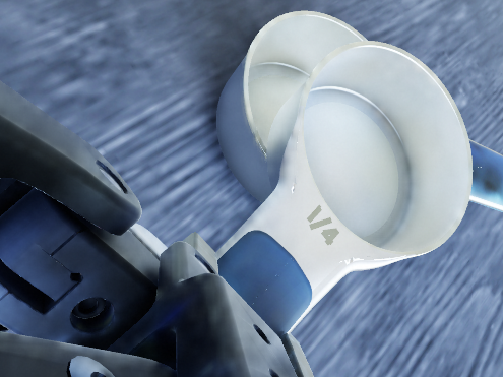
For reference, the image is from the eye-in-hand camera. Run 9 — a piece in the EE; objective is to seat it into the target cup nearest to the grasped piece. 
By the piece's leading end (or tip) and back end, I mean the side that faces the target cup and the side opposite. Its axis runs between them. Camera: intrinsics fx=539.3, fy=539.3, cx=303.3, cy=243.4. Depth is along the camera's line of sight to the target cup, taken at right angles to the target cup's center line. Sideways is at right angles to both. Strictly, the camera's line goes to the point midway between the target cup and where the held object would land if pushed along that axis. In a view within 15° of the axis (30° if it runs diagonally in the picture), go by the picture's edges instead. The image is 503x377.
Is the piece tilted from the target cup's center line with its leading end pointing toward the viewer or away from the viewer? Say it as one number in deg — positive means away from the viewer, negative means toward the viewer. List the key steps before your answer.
Leading end at (342, 170)
20 mm back along its center line: (383, 152)
If it were straight, that would be at (386, 150)
The difference has a component of 3.2 px toward the viewer
At about 2.52 px/mm, that's 3.2 / 2.52 = 1.3 mm
Its back end leans asin(1.3 / 20) = 4° that way, so its leading end points away from the viewer
Final answer: 4

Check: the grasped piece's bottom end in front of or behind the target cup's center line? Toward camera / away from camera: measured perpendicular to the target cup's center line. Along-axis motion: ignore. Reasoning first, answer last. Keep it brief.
Leading end at (342, 170), target cup at (334, 108)
Gap along the axis ≈ 2.4 mm
Pushed straight in, it lands at (338, 172)
Its miss has a component of 26.4 px toward the viewer
Scale that way ≈ 2.33 px/mm
Offset = 26.4 / 2.33 = 11.3 mm
Final answer: in front

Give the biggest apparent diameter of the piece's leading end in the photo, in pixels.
176 px

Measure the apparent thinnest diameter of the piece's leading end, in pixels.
139 px

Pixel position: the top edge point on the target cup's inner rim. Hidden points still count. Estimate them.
(288, 17)

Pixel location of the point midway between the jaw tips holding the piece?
(215, 317)

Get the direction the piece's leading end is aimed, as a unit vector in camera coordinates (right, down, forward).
[-0.51, 0.14, 0.85]

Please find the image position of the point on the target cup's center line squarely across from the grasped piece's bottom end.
(339, 105)
